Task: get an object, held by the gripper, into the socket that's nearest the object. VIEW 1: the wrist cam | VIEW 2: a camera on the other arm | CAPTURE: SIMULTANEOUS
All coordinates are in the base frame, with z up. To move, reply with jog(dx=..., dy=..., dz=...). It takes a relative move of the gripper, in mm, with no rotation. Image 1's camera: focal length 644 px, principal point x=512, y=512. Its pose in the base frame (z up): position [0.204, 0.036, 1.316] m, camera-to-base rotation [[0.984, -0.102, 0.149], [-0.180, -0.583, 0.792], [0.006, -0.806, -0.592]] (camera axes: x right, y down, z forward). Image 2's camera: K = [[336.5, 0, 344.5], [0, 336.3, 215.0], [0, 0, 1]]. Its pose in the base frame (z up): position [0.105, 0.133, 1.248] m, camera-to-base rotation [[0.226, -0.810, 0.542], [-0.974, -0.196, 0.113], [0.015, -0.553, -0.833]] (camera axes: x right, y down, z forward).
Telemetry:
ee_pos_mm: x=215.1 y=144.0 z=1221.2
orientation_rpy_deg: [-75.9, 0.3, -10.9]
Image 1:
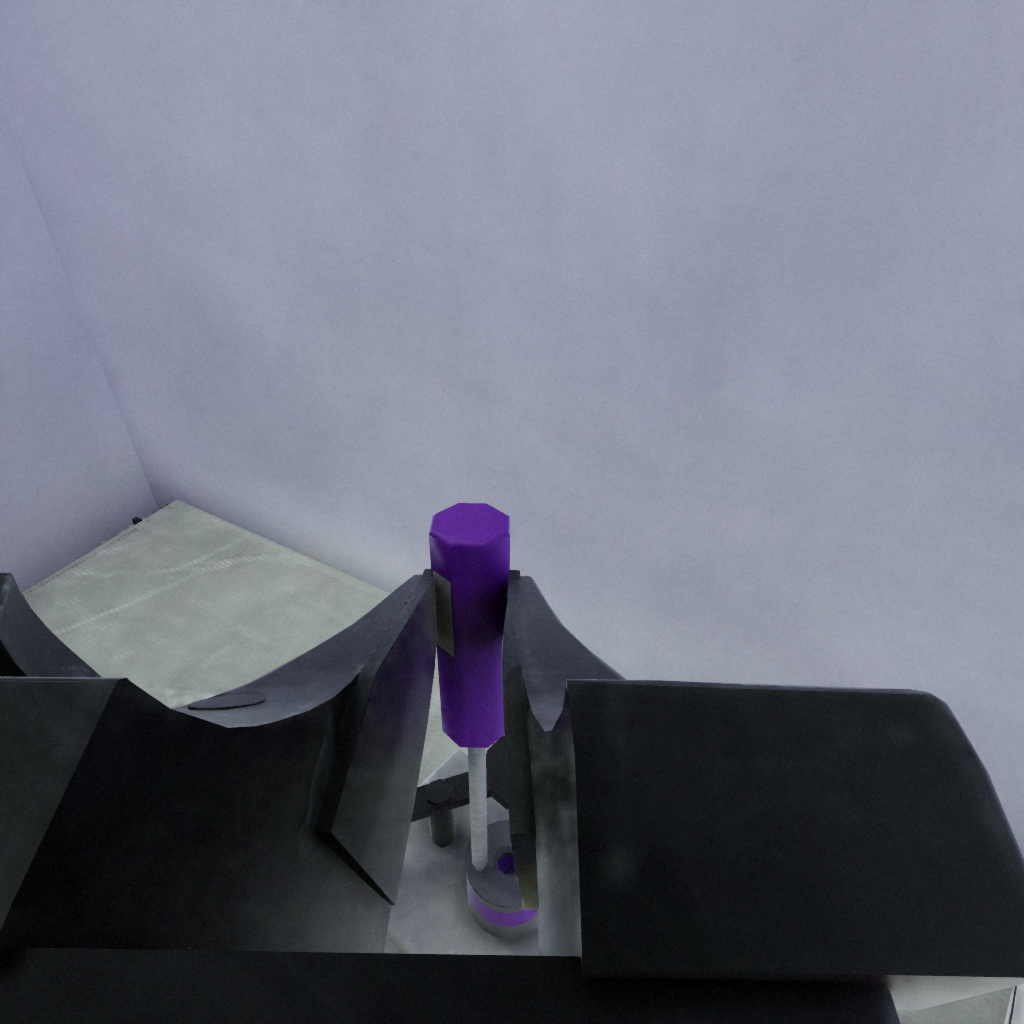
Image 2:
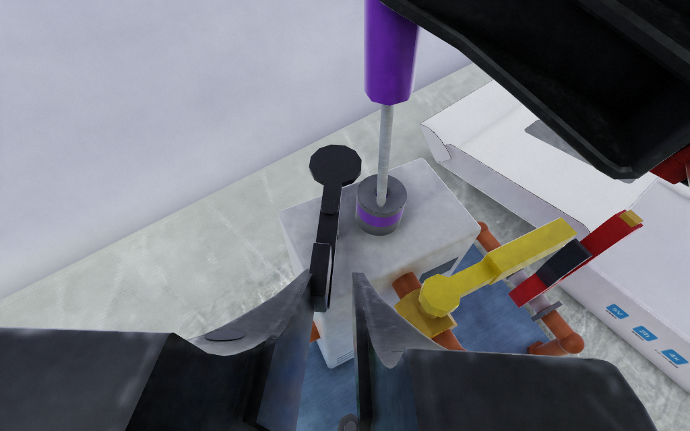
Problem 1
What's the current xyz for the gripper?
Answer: x=215.1 y=144.0 z=1221.2
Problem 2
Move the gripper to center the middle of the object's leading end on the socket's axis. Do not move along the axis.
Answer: jog(dx=9.5, dy=0.8, dz=0.0)
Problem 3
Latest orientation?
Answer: [-75.9, 0.3, -10.9]
